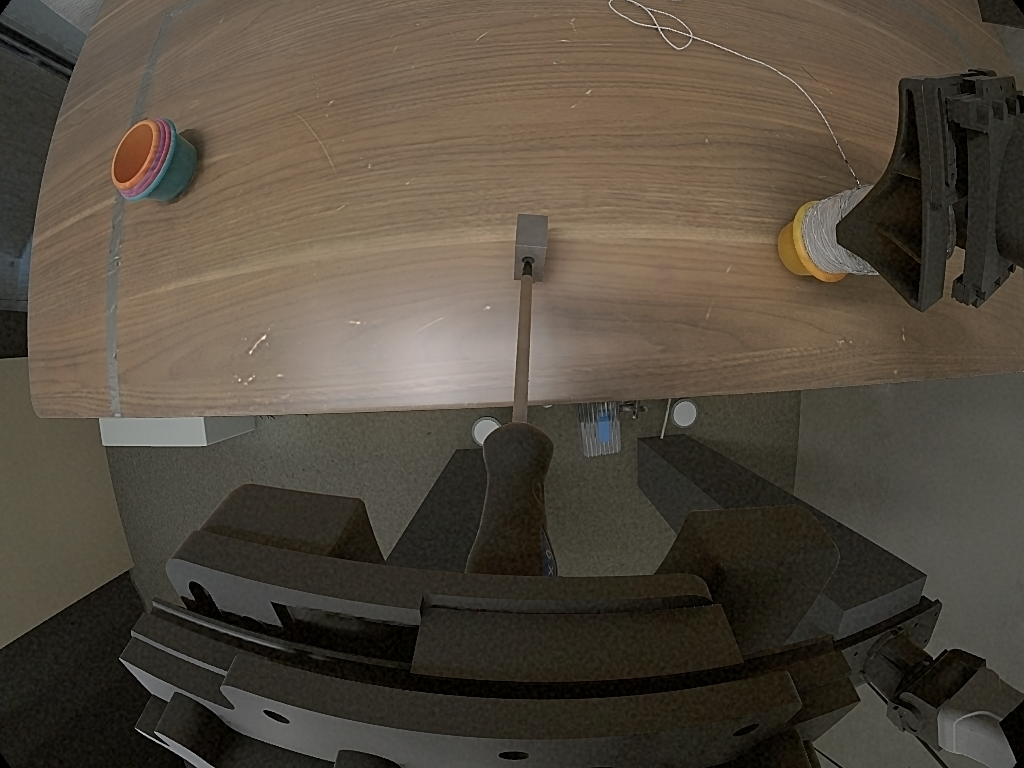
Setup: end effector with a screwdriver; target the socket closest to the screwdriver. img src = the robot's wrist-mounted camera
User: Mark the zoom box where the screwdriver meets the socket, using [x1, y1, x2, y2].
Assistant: [480, 240, 580, 340]
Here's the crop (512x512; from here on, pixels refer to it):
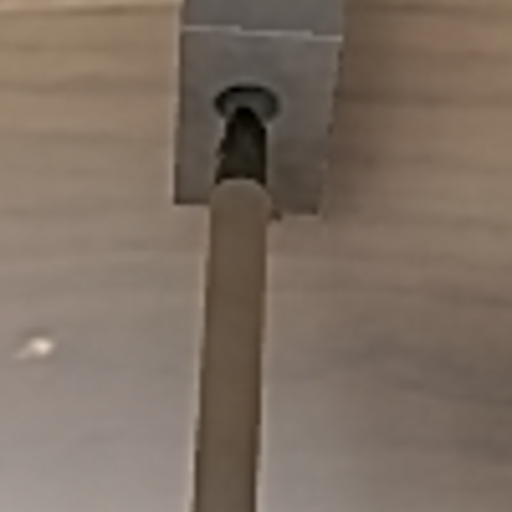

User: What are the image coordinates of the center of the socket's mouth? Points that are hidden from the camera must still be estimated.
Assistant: (246, 104)

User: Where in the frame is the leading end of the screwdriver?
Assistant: (244, 109)

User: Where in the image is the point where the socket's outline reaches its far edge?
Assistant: (245, 123)

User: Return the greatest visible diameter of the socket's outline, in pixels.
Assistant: 62

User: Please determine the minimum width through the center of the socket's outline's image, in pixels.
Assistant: 38

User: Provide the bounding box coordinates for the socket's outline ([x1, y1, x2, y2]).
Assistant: [215, 85, 277, 123]

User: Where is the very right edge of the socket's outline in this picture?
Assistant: (278, 106)

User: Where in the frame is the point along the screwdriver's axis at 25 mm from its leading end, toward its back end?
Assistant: (235, 275)

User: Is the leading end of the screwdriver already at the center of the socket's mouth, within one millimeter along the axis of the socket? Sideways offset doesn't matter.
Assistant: Yes

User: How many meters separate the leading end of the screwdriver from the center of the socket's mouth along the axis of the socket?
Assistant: 0.000 m

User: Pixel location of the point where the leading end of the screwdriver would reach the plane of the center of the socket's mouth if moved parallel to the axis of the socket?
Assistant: (244, 107)

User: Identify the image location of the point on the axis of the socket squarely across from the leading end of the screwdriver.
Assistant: (246, 106)

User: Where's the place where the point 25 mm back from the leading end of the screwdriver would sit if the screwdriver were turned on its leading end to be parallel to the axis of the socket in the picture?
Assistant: (232, 301)

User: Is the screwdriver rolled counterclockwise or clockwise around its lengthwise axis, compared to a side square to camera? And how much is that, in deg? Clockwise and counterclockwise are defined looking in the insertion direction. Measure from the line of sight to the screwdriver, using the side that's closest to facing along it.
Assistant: Can't tell exactly from this view: somewhere between 18° clockwise and 17° counterclockwise. I'd look again from closer, or from another side.

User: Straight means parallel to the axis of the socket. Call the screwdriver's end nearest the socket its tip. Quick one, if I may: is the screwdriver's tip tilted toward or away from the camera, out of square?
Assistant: Away

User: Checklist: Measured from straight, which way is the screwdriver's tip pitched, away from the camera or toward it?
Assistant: The tip is pitched 10° away from the camera.

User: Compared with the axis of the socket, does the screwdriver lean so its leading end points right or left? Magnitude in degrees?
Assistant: 0°
